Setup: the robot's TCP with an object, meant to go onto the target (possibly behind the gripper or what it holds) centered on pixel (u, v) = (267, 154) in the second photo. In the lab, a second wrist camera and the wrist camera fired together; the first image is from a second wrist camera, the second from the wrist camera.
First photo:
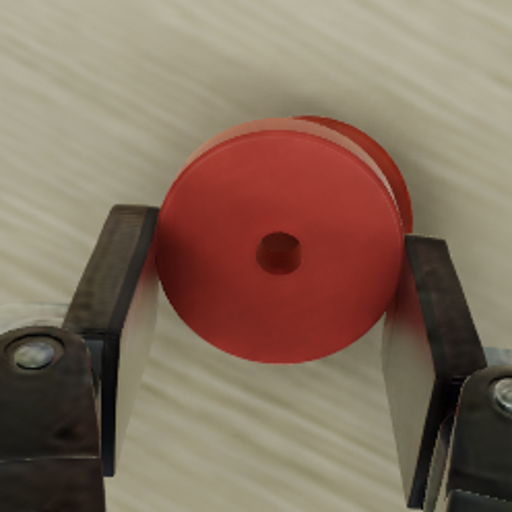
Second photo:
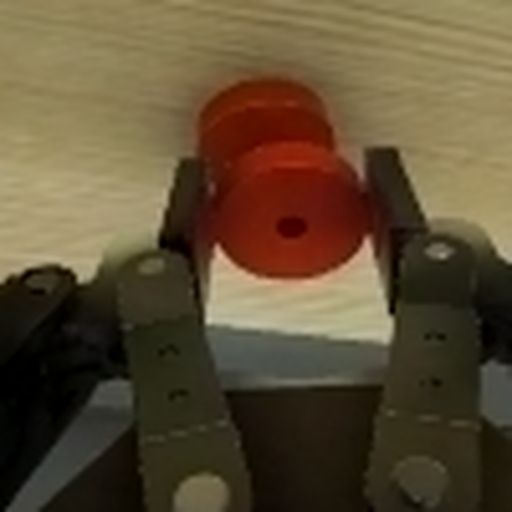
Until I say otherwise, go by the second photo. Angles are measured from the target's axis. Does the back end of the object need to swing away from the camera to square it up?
Yes
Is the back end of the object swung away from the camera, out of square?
No
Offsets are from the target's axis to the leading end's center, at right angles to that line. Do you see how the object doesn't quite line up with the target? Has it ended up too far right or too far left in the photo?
It's ended up too far right.
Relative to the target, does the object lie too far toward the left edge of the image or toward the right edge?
It lies too far toward the right edge.
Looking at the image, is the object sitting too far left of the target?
No
